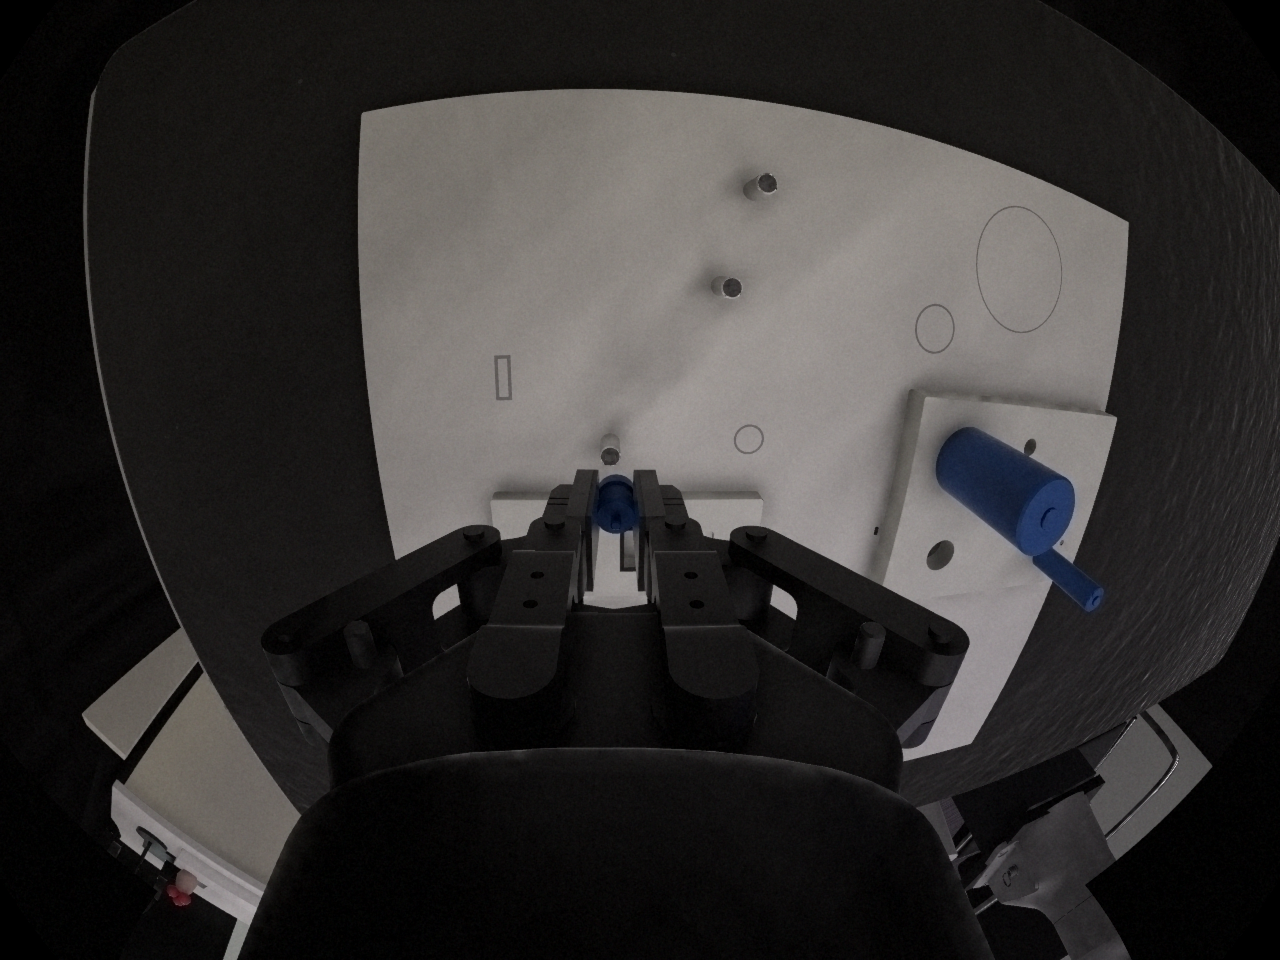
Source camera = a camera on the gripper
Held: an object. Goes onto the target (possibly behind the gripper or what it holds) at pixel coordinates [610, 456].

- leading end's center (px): [616, 490]
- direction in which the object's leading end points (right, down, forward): [-0.03, -0.48, 0.88]
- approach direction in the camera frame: [-0.06, -0.38, 0.92]
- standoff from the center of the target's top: 27.9 mm
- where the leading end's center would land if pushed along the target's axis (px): [614, 460]
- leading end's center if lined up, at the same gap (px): [610, 486]

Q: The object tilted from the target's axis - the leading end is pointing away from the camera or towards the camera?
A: towards

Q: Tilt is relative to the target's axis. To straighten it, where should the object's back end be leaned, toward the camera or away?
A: It should be leaned toward the camera.

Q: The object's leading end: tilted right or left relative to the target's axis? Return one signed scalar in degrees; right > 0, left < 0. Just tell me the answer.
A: +2

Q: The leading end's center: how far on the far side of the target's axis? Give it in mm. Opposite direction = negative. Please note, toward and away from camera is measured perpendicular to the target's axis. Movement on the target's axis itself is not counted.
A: +1.6

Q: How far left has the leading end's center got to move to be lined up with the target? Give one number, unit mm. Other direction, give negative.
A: +1.7

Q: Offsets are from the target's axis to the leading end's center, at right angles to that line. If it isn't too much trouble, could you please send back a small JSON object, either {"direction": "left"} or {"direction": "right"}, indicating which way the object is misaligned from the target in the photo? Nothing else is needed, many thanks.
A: {"direction": "right"}
